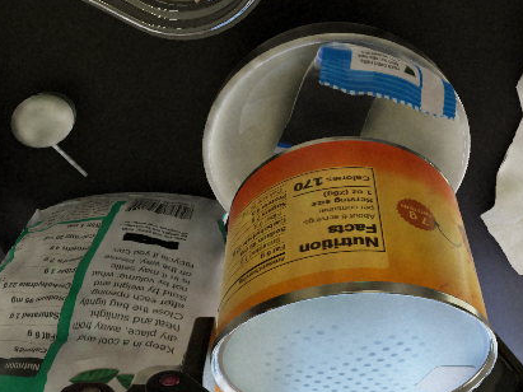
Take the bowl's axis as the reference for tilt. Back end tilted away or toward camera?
away
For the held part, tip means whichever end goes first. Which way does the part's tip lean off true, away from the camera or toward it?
Toward
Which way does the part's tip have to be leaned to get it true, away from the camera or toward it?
Away
